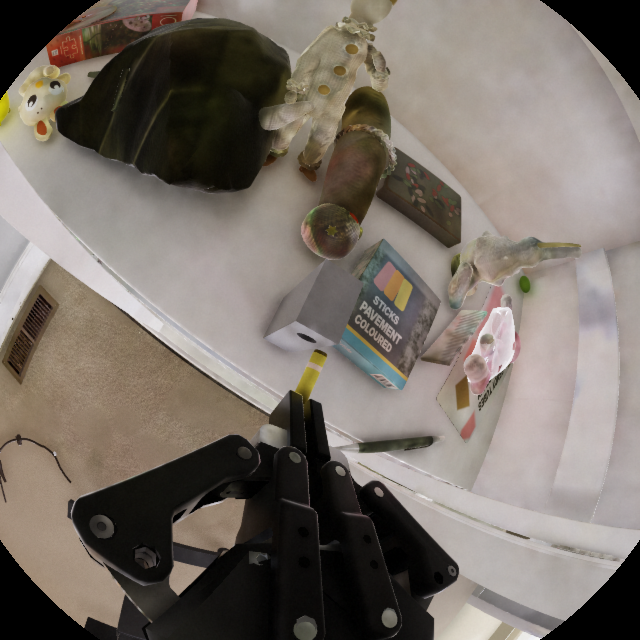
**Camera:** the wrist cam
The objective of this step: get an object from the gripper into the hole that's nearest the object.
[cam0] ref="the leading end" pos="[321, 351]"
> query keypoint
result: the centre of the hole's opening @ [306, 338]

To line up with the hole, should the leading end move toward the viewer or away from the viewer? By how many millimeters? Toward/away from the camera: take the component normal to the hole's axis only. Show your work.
Leading end at [321, 351], hole at [306, 338]
Gap along the axis ≈ 2.9 mm
Pushed straight in, it lands at [323, 347]
Its miss has a component of 1.3 px away from the viewer
Scale that way ≈ 0.45 px/mm
Offset = 1.3 / 0.45 = 2.9 mm
Answer: 2.9 mm toward
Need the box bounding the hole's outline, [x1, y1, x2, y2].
[296, 332, 316, 343]
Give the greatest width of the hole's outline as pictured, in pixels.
21
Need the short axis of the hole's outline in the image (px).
5
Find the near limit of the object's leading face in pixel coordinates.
[322, 350]
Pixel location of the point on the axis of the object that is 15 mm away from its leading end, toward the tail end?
[309, 377]
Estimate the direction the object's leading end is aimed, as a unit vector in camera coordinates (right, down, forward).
[0.40, -0.86, 0.31]
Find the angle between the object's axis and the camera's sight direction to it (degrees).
78
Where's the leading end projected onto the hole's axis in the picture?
[304, 343]
